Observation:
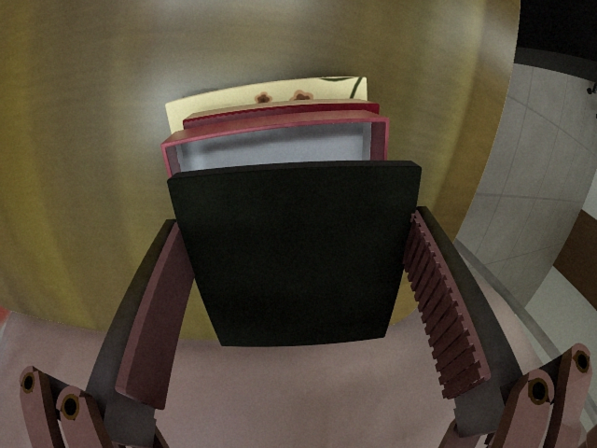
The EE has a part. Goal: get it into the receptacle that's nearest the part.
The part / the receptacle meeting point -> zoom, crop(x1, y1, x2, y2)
crop(120, 50, 480, 410)
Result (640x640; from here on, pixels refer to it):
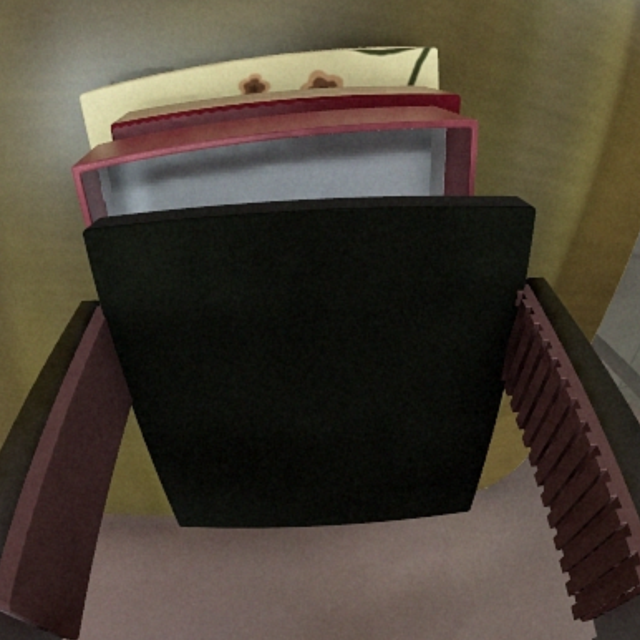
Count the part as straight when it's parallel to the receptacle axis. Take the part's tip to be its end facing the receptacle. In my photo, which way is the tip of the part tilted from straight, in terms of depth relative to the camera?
Away from the camera
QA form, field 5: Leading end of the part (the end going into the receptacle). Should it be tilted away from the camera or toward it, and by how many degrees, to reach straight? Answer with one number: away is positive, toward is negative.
-6°
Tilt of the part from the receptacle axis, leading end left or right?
right
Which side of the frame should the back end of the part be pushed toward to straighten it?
Right
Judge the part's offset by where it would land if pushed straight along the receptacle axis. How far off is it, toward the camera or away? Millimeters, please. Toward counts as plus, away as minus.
-8 mm
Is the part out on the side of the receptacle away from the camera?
Yes
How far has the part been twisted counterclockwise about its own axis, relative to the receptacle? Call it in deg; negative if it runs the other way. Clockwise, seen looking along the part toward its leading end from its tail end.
-1
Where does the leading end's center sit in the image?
x=317, y=387
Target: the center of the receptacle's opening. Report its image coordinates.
x=300, y=321
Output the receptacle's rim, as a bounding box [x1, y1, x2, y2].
[77, 125, 473, 464]
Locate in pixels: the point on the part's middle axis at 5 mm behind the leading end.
x=318, y=402
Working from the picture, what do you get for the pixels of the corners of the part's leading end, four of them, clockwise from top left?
x=98, y=216, x=518, y=195, x=463, y=489, x=183, y=504
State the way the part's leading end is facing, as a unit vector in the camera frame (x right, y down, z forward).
[-0.03, -0.48, 0.88]
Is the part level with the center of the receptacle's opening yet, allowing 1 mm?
no
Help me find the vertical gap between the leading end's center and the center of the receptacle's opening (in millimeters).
14 mm
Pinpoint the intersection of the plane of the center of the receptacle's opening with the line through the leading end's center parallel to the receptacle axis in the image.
x=305, y=348
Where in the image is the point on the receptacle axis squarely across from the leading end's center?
x=312, y=359
